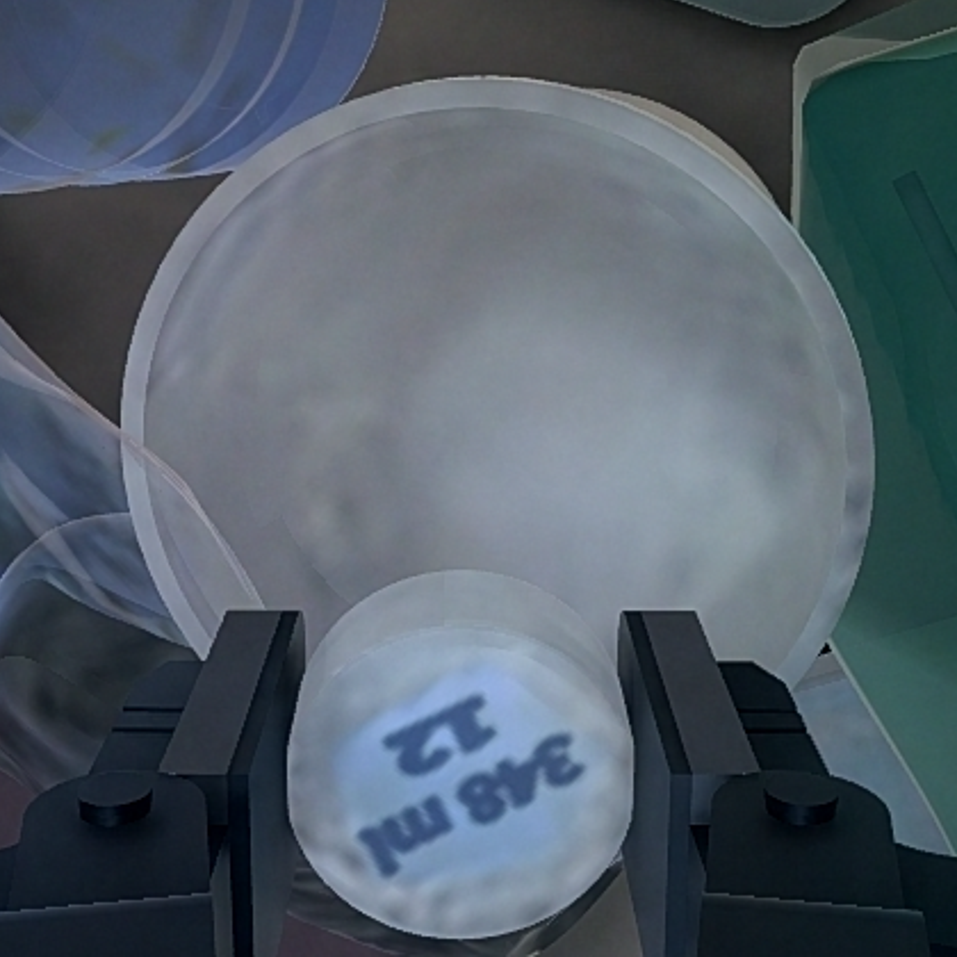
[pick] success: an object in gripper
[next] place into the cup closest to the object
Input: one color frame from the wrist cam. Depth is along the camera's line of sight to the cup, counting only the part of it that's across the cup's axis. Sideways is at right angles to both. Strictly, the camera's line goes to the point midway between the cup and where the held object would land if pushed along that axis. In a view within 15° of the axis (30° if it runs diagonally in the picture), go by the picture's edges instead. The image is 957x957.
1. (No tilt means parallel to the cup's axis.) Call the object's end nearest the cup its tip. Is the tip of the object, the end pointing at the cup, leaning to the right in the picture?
No
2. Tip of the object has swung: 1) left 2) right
1
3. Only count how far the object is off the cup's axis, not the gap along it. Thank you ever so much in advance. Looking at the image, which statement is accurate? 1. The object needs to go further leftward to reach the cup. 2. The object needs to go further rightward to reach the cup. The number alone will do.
1
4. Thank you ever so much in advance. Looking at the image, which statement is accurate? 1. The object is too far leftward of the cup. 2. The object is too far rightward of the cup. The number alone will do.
2
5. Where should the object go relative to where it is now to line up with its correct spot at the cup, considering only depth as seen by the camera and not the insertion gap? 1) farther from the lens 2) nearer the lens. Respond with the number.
2
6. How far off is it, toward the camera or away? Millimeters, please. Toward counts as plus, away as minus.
-18.5 mm
